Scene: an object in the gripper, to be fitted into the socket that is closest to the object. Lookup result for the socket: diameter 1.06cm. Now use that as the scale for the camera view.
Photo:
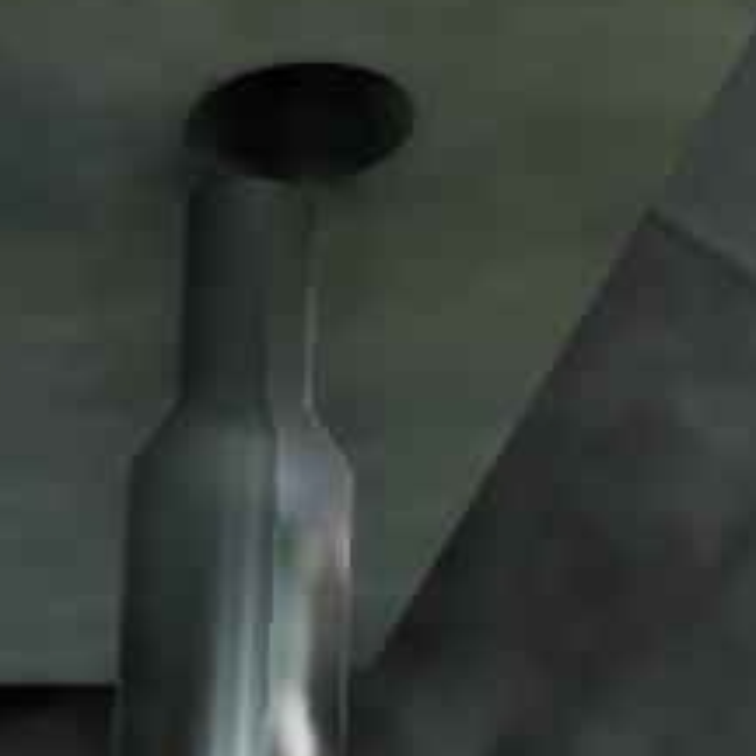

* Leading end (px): (251, 203)
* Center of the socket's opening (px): (299, 125)
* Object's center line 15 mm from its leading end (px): (238, 516)
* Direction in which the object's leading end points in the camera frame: [0.02, -0.94, 0.33]
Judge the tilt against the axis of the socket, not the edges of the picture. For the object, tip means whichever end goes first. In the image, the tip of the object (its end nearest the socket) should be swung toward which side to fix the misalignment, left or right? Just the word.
left
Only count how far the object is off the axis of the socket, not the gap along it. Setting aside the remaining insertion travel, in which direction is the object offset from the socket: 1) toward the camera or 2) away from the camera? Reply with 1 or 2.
2
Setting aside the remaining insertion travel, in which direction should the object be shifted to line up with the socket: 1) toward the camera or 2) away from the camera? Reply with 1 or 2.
1
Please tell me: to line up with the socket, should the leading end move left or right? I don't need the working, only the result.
Right
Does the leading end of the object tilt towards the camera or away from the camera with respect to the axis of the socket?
Towards
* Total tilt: 10°
